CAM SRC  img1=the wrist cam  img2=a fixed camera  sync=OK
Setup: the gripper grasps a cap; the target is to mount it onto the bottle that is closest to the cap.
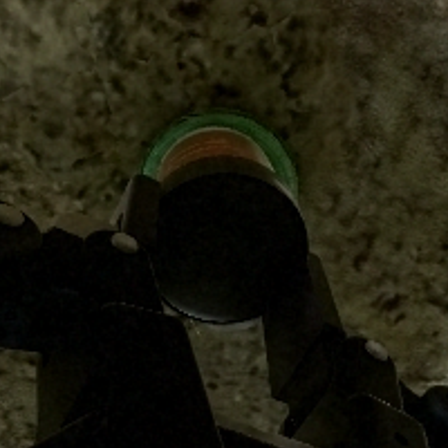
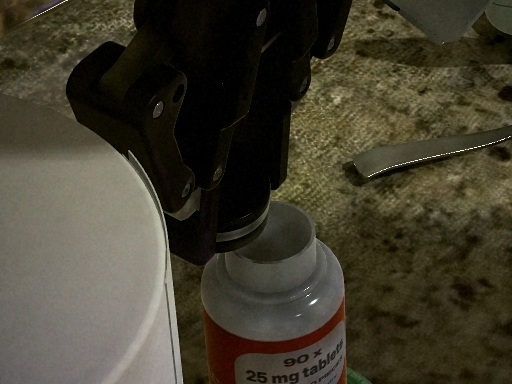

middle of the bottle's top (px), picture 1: (230, 281)
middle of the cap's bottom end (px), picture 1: (222, 229)
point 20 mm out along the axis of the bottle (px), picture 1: (235, 314)
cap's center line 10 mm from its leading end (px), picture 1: (223, 248)
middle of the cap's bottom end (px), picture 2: (209, 212)
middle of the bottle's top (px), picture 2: (269, 231)
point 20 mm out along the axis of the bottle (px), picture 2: (266, 188)
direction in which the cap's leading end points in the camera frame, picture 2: [-0.06, 0.72, 0.69]
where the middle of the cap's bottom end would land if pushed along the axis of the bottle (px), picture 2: (211, 236)
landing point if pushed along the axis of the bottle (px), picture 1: (220, 215)
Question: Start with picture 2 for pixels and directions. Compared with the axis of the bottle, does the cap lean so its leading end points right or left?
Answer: left
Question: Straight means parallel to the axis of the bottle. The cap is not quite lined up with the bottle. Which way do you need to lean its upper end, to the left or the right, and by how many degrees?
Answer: To the left, 6°
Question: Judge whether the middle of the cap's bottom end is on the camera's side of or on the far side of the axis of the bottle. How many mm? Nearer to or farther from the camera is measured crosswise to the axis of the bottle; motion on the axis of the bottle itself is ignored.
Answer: 0 mm
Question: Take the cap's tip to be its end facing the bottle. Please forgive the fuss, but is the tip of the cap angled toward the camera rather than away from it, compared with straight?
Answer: No
